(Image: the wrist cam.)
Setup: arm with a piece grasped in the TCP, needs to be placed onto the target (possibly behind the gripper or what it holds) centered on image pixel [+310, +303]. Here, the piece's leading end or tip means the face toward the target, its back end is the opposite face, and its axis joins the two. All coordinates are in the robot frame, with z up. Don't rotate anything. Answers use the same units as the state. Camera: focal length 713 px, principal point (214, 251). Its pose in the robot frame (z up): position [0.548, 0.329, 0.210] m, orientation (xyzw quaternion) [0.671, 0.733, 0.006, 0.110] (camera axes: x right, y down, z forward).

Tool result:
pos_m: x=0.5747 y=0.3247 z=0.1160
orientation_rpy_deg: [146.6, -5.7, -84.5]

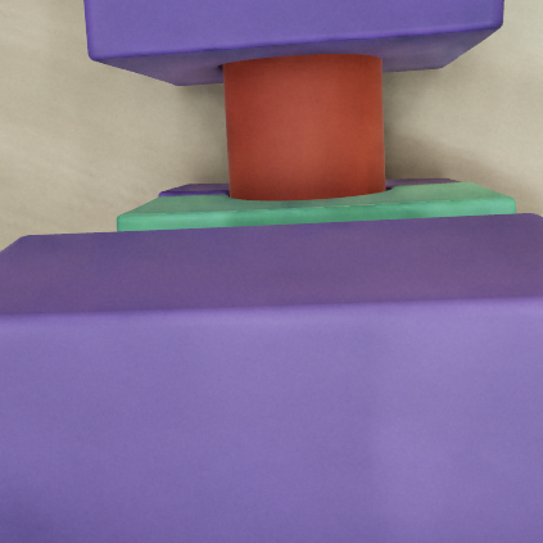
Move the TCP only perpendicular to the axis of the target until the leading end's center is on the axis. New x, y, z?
x=0.5743 y=0.3295 z=0.1160
